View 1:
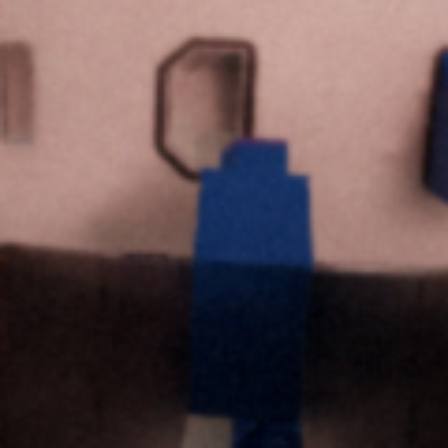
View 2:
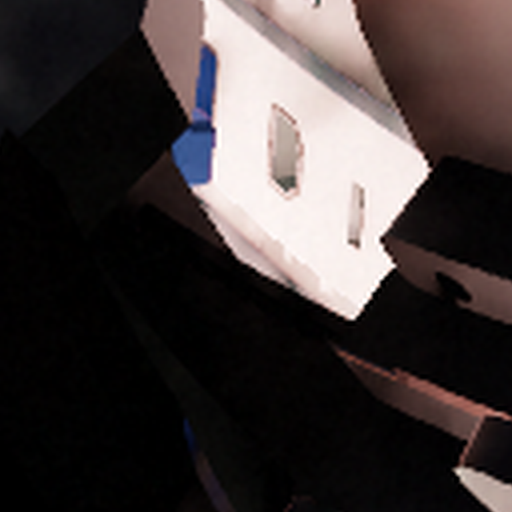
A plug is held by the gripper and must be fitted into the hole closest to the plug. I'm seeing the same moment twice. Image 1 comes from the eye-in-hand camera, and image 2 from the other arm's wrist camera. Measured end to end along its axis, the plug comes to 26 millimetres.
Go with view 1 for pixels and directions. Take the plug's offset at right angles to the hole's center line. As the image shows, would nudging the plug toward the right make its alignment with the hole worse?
Yes
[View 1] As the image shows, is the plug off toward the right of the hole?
Yes
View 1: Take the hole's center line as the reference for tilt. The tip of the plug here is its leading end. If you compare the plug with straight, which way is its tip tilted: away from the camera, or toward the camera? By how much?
Toward the camera, 5.3 degrees
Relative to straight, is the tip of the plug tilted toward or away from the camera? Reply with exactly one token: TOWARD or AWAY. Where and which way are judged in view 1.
TOWARD
